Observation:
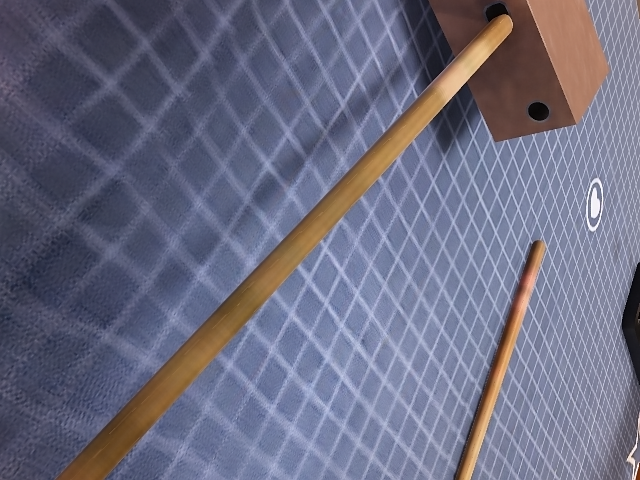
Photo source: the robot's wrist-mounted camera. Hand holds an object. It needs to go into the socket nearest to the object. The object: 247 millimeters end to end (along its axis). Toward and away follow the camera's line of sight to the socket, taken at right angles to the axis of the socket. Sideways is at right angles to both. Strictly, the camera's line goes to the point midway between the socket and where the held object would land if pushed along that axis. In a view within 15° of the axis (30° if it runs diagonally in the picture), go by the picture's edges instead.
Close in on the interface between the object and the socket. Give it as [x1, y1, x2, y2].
[450, 0, 550, 100]
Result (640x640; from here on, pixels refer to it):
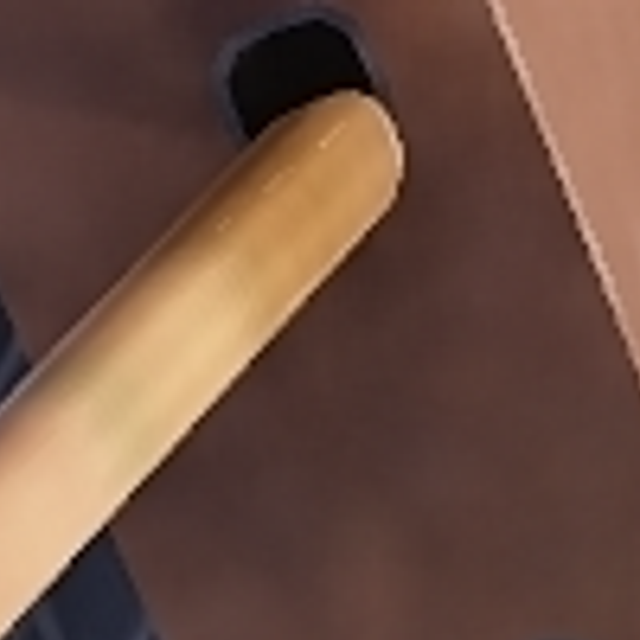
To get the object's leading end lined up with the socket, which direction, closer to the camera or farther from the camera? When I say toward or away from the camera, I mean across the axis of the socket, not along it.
Farther
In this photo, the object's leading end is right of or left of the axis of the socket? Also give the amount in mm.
Right, 3.6 mm
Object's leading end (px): [352, 140]
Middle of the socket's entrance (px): [303, 98]
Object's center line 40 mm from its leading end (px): [33, 483]
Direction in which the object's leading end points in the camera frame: [0.56, -0.62, 0.55]
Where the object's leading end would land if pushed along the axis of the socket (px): [383, 105]
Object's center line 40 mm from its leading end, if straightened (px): [42, 488]
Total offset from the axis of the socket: 4.6 mm
